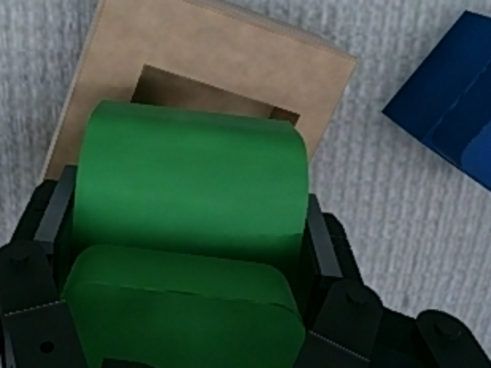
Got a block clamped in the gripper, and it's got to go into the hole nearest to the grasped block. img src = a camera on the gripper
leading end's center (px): (184, 200)
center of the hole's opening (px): (194, 163)
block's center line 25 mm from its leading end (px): (184, 230)
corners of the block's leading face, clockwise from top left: (101, 99), (289, 121), (263, 297), (84, 274)
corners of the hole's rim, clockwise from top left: (144, 63), (300, 114), (238, 250), (90, 211)
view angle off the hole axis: 28 degrees
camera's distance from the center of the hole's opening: 22.6 cm
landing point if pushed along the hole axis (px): (172, 154)
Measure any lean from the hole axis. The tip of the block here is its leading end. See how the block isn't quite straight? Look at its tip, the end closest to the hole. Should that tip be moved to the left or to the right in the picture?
Left
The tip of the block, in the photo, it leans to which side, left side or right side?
right
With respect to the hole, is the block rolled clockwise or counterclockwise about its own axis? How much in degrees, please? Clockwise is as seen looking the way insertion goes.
13 degrees counterclockwise
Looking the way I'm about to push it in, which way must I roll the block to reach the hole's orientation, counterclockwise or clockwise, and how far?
Clockwise, 13°.
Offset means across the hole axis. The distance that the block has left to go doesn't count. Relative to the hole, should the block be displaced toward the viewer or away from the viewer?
Away from the viewer
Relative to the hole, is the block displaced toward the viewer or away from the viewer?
Toward the viewer
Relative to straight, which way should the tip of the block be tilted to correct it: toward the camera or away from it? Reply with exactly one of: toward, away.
toward
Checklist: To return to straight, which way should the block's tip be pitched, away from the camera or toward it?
The tip should be pitched 11° toward the camera.
